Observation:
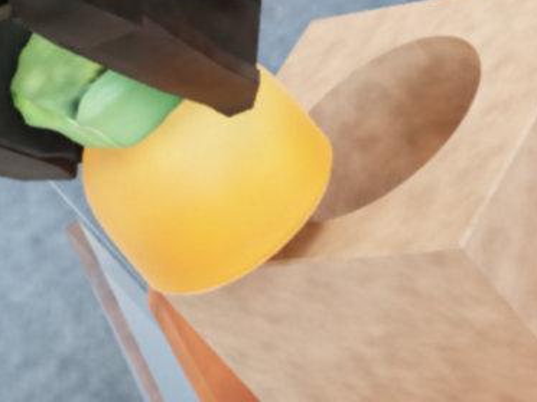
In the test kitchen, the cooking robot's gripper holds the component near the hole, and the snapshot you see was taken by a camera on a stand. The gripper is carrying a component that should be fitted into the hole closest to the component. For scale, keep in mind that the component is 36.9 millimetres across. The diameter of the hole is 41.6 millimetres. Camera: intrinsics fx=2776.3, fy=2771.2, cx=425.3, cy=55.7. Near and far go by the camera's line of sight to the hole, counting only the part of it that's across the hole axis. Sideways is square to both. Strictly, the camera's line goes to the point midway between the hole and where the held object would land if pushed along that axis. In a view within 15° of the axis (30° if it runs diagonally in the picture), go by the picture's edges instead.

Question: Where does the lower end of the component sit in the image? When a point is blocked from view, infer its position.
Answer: (242, 216)
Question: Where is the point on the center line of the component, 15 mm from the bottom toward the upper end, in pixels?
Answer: (188, 151)
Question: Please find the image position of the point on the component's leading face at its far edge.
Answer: (212, 176)
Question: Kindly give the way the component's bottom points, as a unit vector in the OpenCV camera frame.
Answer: [0.54, 0.71, 0.45]
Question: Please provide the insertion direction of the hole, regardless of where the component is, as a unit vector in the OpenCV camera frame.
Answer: [0.56, 0.69, 0.46]
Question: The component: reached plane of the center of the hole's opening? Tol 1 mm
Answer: No
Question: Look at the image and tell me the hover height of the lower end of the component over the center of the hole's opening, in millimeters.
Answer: 5.1
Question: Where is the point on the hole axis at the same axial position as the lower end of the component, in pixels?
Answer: (356, 105)
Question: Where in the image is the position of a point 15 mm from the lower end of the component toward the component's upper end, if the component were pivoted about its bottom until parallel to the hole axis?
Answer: (186, 152)
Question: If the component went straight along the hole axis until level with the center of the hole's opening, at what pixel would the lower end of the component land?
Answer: (260, 236)
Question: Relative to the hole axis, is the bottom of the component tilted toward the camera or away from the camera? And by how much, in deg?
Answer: 0°
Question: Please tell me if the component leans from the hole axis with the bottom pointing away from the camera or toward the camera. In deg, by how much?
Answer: 0°
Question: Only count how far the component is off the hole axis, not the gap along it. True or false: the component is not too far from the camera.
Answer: True
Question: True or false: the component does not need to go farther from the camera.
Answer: False
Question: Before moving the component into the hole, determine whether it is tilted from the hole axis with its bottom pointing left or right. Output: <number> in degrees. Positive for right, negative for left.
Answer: -1
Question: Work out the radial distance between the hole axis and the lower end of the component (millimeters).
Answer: 25.8
